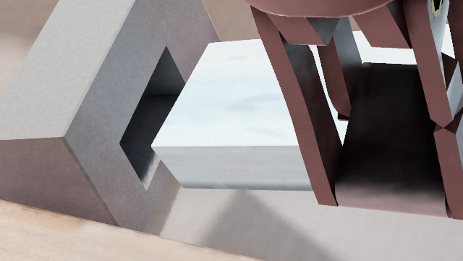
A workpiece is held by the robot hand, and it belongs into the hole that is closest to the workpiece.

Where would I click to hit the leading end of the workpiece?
(196, 114)
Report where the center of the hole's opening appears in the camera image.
(156, 116)
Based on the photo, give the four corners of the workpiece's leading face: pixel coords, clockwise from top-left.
(208, 42), (238, 85), (183, 189), (149, 146)
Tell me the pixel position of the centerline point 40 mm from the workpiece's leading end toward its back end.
(302, 111)
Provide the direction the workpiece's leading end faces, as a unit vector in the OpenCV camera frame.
[-0.79, 0.01, 0.62]
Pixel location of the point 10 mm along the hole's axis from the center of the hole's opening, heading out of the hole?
(184, 114)
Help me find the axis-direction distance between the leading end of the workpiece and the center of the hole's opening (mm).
14.4 mm
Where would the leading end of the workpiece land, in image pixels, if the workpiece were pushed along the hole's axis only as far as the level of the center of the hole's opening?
(155, 117)
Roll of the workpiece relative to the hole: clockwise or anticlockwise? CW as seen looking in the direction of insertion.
Anticlockwise
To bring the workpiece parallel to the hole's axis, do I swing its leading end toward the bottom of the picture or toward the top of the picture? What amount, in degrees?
Down, 1 degree
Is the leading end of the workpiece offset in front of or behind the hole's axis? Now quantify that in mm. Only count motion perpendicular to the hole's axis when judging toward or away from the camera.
In front, 0.5 mm
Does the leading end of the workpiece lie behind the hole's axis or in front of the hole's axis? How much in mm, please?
In front, 0.5 mm
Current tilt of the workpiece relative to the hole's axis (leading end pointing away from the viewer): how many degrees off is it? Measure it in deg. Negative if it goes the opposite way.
12
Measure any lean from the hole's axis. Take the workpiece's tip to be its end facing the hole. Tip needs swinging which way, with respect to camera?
Toward the camera.
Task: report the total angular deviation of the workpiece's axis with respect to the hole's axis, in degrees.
12 degrees
